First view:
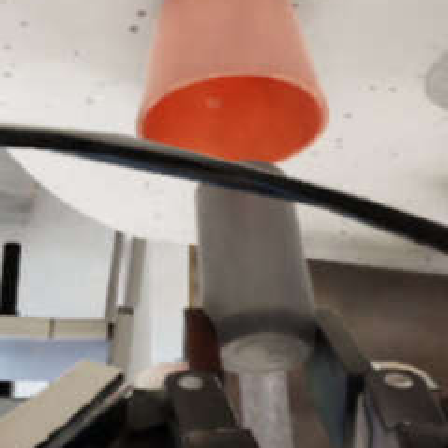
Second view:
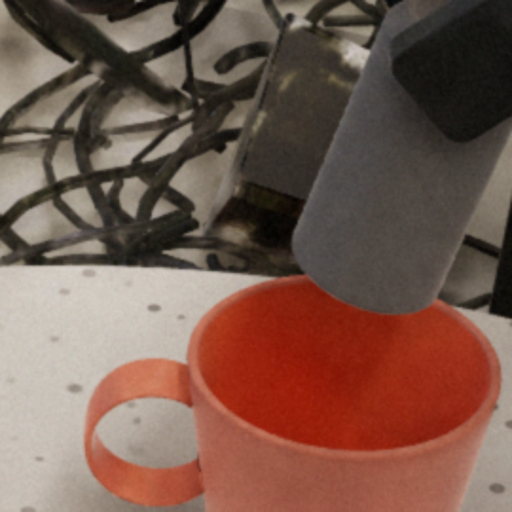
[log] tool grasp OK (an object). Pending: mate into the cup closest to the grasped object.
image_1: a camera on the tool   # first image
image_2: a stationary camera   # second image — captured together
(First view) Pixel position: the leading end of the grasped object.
[242, 189]
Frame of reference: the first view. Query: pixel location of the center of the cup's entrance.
[230, 130]
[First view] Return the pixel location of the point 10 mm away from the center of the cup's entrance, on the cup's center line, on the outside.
[232, 159]
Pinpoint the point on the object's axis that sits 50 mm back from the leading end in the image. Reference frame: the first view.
[261, 343]
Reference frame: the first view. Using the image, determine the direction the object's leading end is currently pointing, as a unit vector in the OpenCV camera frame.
[-0.01, -0.80, 0.60]
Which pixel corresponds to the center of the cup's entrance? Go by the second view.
[344, 360]
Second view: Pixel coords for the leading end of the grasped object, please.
[361, 273]
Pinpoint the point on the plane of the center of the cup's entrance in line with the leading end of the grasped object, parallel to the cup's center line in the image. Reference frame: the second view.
[351, 367]
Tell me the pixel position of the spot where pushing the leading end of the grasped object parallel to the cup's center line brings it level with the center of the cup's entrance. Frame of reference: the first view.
[238, 128]
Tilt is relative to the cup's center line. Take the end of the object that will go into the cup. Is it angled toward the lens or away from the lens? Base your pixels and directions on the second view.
Toward the lens
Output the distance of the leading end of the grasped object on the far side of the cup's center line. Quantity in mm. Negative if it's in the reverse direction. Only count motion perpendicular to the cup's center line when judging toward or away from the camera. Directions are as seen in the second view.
-1.8
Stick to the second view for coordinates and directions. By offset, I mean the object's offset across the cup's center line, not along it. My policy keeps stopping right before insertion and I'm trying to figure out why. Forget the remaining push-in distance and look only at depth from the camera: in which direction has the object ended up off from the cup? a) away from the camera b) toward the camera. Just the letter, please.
b
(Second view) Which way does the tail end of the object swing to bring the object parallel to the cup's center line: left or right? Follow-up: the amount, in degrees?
left, 15°
